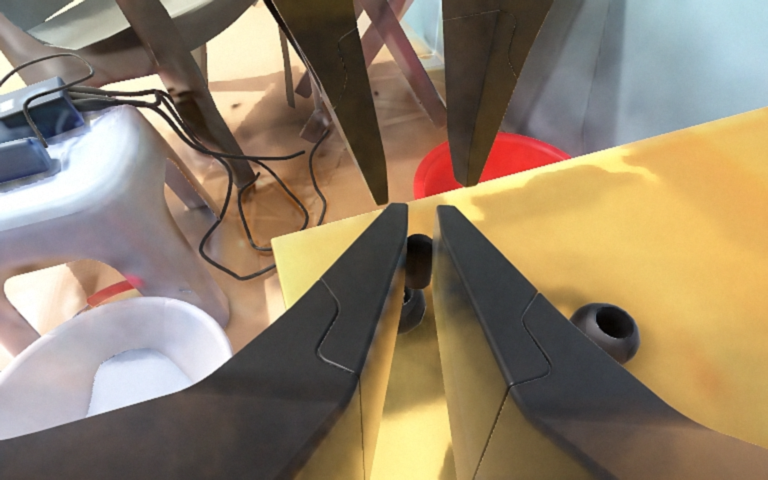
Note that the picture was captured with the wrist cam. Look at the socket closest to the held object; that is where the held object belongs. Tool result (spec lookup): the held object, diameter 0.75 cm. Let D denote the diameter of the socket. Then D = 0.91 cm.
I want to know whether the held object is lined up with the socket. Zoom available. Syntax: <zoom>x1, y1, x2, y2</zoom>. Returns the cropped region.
<zoom>340, 210, 480, 350</zoom>
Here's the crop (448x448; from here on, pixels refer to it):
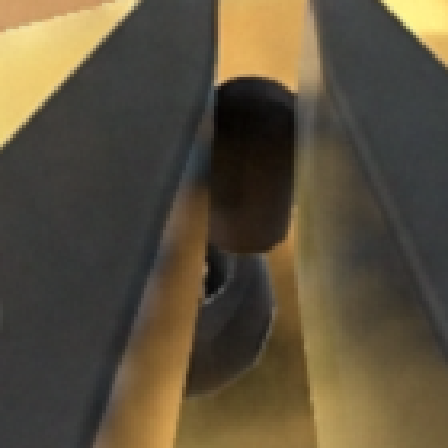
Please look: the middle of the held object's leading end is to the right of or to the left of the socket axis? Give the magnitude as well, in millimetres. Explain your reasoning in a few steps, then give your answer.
Lower end at (243, 223), socket at (179, 259)
Gap along the axis ≈ 9.5 mm
Pushed straight in, it lands at (237, 283)
Its miss has a component of 59.7 px to the right
Scale that way ≈ 11.46 px/mm
Offset = 59.7 / 11.46 = 5.2 mm
Answer: right, 5.2 mm
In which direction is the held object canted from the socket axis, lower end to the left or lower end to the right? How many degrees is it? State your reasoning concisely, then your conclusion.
Lower end at (243, 223)
10 mm back along its center line: (251, 131)
If it were straight, that would be at (250, 149)
The difference has a component of 0.9 px to the right
At about 13.4 px/mm, that's 0.9 / 13.4 = 0.1 mm
Its top leans asin(0.1 / 10) = 1° that way, so its lower end points to the left
Answer: left, 1°
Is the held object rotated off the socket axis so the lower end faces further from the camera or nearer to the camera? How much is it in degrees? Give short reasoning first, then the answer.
If it were straight, the held object would be seen about 33° from end-on
It's seen about 44° from end-on
Its top leans 44 - 33 = 11° further from the camera, so its lower end points nearer to the camera
Answer: nearer, 11°
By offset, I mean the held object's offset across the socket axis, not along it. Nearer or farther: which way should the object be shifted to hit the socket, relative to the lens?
Farther
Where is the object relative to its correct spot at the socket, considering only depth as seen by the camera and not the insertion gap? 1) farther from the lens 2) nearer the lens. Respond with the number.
2
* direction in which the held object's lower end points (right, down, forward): [-0.01, 0.76, 0.65]
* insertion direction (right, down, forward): [0.01, 0.63, 0.78]
